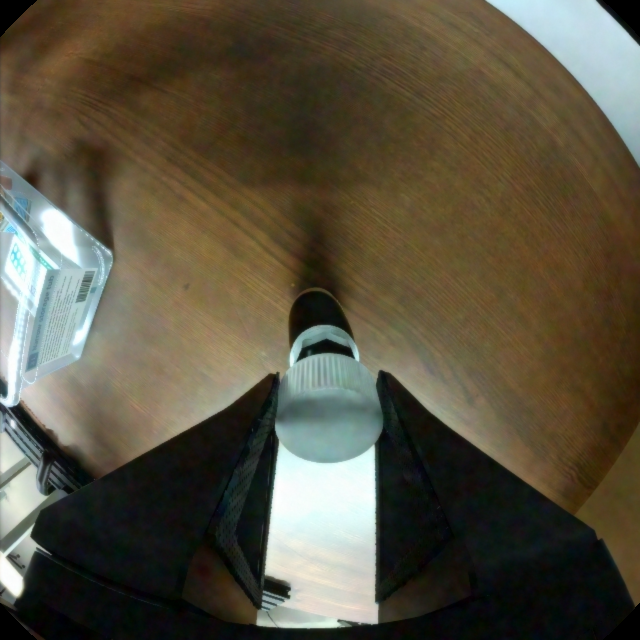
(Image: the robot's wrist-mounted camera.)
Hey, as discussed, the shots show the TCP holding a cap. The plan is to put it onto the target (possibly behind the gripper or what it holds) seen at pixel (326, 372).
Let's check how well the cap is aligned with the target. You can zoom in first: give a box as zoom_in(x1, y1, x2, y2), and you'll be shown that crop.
zoom_in(210, 270, 400, 460)
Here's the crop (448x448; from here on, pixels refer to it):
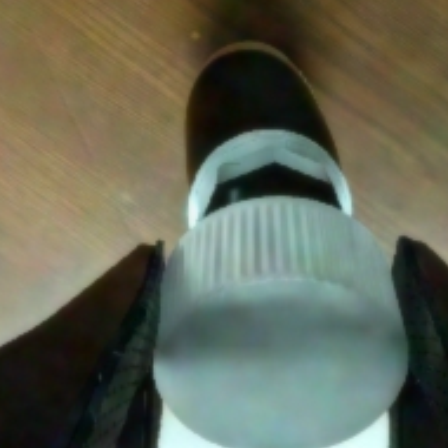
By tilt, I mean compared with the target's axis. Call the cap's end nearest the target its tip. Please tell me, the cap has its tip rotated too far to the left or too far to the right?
Too far to the right.
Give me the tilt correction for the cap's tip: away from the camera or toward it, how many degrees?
Away from the camera, 14°
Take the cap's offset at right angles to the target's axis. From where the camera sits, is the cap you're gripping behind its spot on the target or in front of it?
Behind
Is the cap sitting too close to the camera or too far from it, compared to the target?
Too far
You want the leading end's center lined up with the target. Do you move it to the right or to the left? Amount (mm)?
right, 0.7 mm
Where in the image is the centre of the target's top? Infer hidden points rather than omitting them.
(274, 240)
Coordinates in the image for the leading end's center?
(276, 294)
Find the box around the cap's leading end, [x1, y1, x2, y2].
[162, 196, 390, 375]
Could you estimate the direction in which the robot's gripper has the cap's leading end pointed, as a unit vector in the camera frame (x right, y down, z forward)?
[-0.02, -0.40, 0.92]
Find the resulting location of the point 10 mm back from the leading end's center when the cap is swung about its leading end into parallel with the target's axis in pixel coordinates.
(280, 327)
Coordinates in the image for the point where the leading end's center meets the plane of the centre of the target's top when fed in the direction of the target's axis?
(271, 250)
